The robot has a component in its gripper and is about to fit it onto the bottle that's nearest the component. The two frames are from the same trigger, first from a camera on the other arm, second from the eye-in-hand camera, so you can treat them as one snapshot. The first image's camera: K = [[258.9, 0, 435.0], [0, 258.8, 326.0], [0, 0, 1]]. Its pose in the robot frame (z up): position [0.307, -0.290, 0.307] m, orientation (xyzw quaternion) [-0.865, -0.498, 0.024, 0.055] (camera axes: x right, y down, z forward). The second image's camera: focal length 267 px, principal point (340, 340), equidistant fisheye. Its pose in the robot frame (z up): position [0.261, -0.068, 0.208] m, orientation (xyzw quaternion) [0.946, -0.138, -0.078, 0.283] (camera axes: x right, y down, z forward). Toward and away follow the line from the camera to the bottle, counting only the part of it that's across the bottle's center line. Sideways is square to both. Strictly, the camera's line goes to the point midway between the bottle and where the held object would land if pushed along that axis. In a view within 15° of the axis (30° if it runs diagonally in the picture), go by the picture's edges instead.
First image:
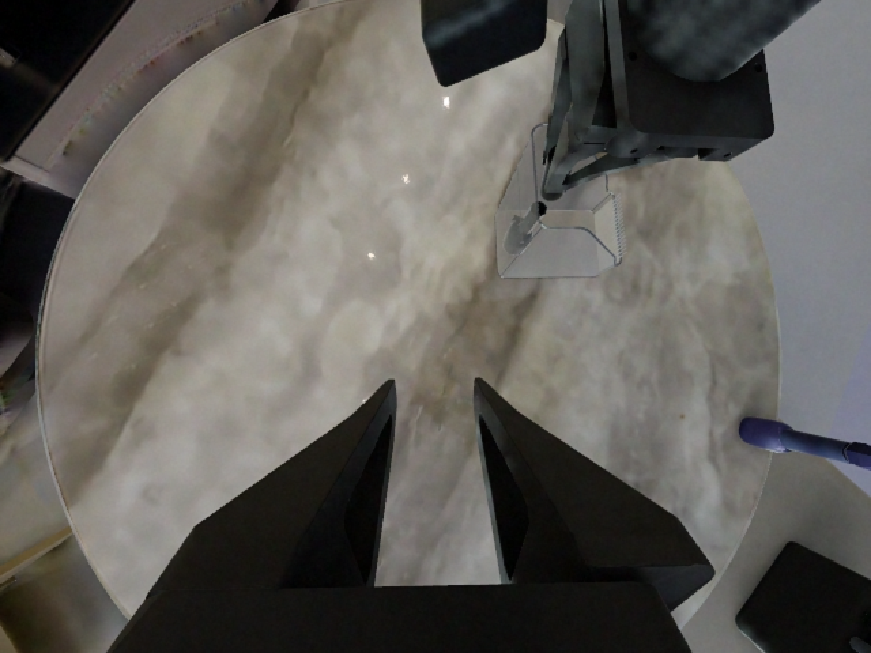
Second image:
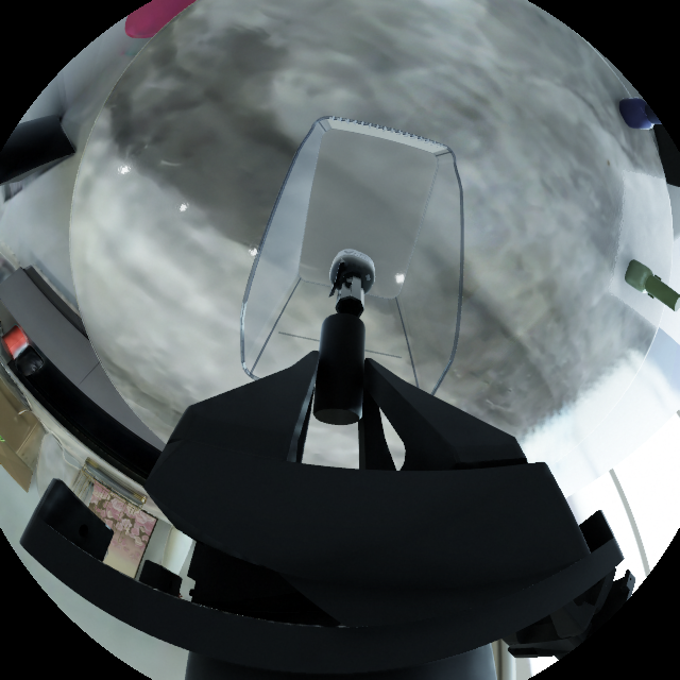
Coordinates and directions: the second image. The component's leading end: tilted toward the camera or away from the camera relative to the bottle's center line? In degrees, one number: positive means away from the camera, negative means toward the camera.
-18
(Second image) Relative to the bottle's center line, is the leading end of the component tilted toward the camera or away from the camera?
toward
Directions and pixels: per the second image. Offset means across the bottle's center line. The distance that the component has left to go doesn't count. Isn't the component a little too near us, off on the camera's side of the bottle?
Yes
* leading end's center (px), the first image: (552, 189)
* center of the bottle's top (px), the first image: (538, 208)
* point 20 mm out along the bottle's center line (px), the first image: (548, 195)
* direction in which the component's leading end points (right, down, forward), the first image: [0.29, 0.04, 0.95]
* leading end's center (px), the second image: (343, 328)
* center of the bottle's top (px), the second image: (349, 308)
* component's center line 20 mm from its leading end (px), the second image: (340, 364)
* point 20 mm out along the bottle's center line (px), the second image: (348, 327)
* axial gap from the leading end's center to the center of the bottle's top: 24.6 mm
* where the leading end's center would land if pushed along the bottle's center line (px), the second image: (345, 304)
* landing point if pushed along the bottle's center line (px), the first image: (540, 206)
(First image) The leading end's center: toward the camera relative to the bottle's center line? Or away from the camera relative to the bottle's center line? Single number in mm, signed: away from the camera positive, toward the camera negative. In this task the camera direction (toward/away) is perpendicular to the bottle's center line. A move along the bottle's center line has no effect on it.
+3.3
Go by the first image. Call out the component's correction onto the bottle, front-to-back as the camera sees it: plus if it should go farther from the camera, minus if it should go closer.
-3.3 mm
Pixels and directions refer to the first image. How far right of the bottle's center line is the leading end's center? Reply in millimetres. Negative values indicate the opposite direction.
+0.2
